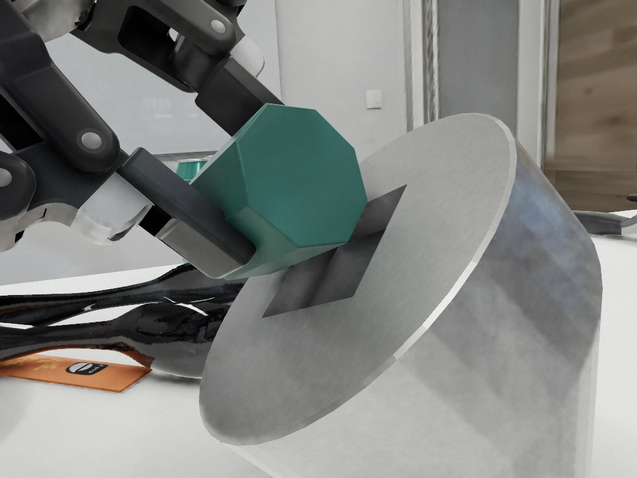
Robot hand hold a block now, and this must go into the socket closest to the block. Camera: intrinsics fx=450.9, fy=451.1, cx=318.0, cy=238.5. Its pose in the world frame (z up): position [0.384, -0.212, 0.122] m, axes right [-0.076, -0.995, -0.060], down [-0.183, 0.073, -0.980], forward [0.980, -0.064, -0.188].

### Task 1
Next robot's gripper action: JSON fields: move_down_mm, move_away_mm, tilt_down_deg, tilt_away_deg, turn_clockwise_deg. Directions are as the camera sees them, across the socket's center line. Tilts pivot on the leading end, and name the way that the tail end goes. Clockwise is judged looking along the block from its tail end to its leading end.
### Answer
{"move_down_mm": -0.4, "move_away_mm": -11.1, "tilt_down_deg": -2, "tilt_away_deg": 0, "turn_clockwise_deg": 1}
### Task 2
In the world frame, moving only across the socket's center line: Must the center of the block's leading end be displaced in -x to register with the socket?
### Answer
Yes
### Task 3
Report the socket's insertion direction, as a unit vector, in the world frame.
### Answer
[0.14, -0.66, -0.74]
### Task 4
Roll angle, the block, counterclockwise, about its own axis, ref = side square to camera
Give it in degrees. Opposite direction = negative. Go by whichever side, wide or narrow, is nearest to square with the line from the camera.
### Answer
35
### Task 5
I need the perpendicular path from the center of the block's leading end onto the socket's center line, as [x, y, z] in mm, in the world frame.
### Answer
[-10.9, -2.0, -0.2]
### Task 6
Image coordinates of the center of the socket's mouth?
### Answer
(331, 253)
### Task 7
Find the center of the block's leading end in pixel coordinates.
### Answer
(315, 240)
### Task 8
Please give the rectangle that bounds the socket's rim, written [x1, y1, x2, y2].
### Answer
[261, 183, 407, 318]
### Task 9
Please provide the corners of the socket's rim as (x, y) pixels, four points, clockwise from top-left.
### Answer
(317, 225), (407, 183), (353, 296), (261, 318)
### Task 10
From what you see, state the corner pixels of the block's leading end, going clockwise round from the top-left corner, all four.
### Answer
(292, 235), (370, 196), (346, 246), (268, 277)
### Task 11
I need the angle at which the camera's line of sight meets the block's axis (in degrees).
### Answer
71°
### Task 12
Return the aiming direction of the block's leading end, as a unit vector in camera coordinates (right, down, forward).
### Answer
[0.71, 0.62, 0.32]
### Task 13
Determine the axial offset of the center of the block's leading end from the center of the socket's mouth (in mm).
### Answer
2 mm
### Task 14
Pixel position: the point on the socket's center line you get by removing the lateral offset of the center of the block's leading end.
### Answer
(325, 248)
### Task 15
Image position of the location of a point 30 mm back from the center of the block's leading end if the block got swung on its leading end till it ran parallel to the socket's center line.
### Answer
(241, 171)
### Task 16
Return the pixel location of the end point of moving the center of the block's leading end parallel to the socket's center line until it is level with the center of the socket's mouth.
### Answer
(320, 245)
